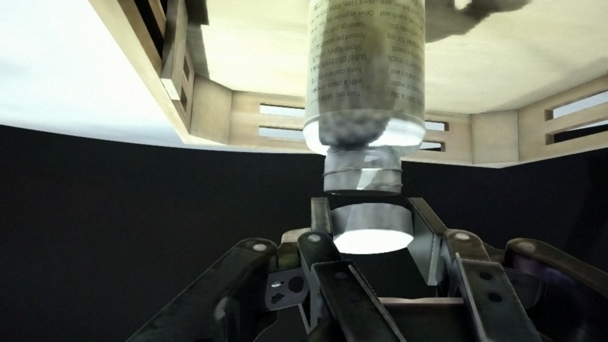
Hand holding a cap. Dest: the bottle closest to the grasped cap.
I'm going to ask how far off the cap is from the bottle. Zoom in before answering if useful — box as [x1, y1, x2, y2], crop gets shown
[280, 160, 440, 320]
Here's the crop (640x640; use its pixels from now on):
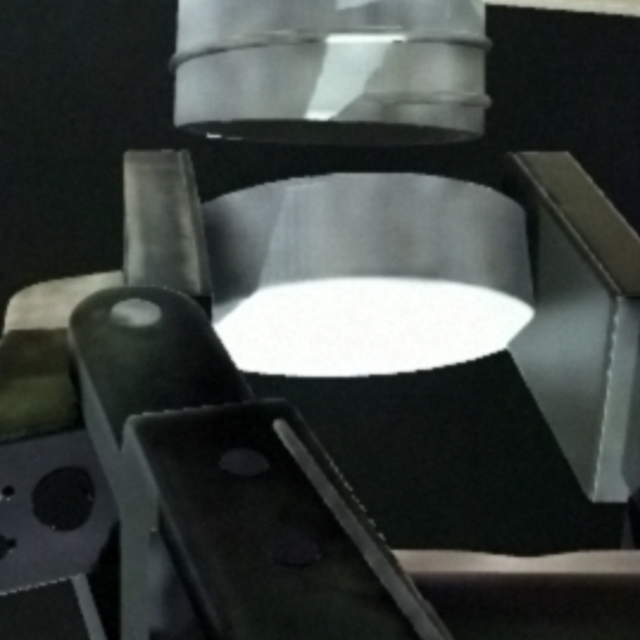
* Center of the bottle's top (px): (326, 133)
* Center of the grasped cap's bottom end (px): (345, 235)
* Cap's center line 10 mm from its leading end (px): (352, 322)
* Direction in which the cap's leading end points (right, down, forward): [0.00, -0.90, 0.44]
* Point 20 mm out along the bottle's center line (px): (323, 310)
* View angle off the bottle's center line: 85°
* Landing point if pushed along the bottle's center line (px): (347, 133)
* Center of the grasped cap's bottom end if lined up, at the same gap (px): (324, 234)

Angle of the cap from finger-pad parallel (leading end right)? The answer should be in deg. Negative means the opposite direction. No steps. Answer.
0

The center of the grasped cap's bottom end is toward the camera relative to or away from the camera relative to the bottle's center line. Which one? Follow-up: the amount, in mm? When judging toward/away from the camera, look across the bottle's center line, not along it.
Hard to tell from this view: somewhere between 10 mm toward and 4 mm away. I'd look again from closer, or from another side.

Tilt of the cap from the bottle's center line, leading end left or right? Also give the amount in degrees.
Left, 5°

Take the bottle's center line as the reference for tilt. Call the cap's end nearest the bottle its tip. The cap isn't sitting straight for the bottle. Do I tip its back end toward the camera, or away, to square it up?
Away

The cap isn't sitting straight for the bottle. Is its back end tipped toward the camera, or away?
Toward
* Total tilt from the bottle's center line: 18°
